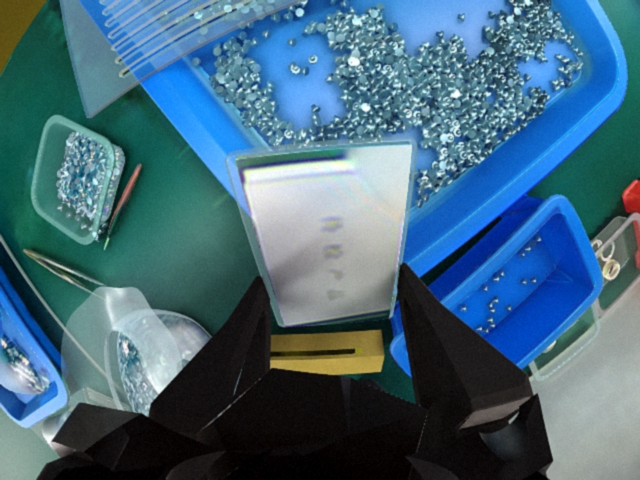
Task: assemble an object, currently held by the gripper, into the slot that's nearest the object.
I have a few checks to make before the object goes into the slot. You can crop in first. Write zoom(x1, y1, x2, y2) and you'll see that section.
zoom(140, 70, 510, 440)
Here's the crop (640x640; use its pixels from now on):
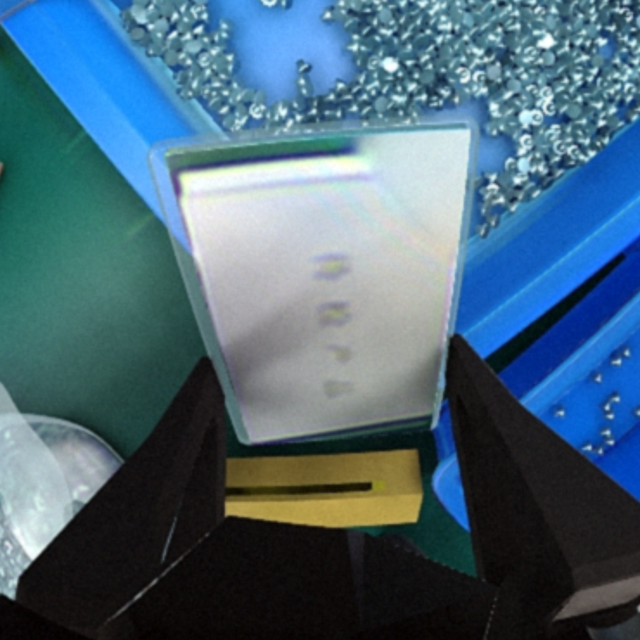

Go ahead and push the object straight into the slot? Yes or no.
No. Shift the object 19 mm left and 6 mm away from the camera. Then push it straight in.

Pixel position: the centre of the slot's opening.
(291, 490)

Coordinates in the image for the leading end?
(338, 437)

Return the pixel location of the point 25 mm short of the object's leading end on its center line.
(334, 389)

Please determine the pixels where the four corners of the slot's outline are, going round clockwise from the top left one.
(212, 487), (372, 481), (372, 490), (212, 495)

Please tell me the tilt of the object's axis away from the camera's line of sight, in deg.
30

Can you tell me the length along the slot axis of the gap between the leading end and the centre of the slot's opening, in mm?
46

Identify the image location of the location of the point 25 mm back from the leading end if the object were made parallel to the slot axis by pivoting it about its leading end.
(334, 391)

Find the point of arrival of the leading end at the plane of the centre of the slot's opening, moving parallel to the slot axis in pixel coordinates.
(343, 495)
